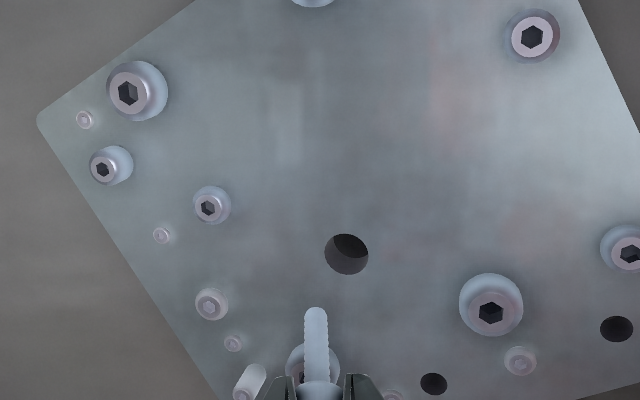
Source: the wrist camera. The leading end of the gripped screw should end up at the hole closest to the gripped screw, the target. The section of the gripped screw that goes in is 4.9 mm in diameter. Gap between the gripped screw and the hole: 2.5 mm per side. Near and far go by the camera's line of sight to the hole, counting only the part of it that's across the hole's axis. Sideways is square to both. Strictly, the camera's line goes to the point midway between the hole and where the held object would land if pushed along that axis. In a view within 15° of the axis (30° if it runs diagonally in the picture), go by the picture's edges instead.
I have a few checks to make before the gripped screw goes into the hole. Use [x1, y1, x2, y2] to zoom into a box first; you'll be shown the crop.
[150, 100, 450, 400]
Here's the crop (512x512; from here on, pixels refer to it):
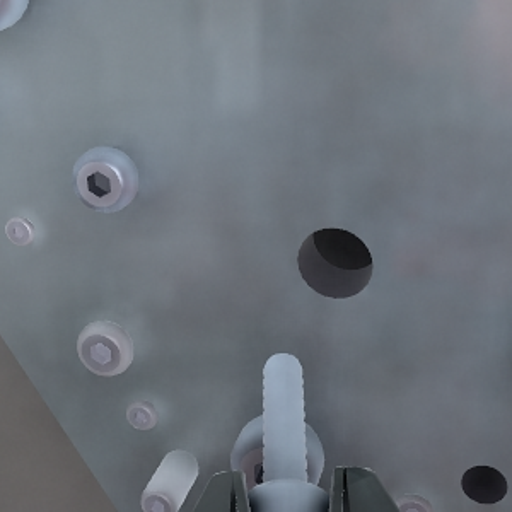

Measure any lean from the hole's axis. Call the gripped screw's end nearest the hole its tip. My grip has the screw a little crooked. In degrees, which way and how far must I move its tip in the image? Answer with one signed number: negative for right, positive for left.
-18°

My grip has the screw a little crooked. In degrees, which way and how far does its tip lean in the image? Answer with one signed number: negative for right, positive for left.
18°

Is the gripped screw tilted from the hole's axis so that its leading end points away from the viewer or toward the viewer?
Toward

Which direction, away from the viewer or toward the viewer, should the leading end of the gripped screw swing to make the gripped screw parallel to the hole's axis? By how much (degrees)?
3 degrees away

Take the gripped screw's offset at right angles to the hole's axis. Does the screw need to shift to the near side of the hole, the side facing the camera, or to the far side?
near

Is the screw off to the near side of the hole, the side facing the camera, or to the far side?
far
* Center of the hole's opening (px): (334, 263)
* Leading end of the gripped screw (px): (282, 366)
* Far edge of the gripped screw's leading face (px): (275, 380)
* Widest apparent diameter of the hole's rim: 77 px
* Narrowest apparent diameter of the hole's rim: 68 px
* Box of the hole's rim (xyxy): [298, 228, 373, 298]
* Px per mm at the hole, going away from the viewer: 6.9
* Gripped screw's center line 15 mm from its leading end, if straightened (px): (248, 435)
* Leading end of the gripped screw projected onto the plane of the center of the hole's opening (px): (299, 332)
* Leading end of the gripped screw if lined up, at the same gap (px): (319, 293)
